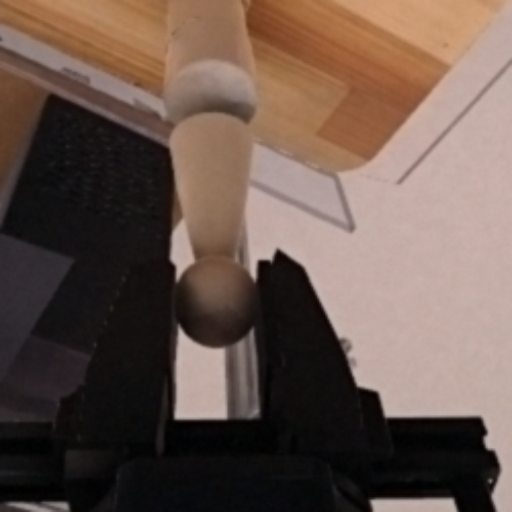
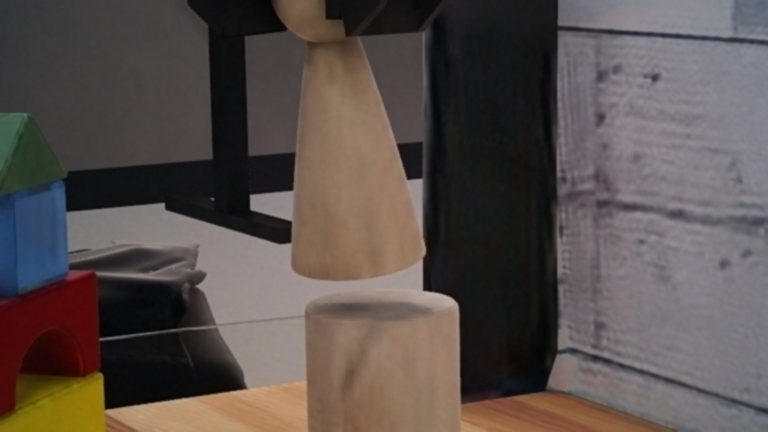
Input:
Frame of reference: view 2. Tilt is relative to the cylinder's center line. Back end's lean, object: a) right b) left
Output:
b
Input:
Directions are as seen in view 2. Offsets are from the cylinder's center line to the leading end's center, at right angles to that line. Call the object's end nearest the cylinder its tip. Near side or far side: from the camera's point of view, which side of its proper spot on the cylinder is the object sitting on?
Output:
Near side
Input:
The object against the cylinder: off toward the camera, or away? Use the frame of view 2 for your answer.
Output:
toward the camera
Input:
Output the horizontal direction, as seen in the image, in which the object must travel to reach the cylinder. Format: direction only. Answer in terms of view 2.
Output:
right
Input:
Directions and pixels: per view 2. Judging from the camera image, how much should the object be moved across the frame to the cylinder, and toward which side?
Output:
4.1 mm toward the right
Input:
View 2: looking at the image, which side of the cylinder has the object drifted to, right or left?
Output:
left
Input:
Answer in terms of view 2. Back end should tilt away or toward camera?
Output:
away
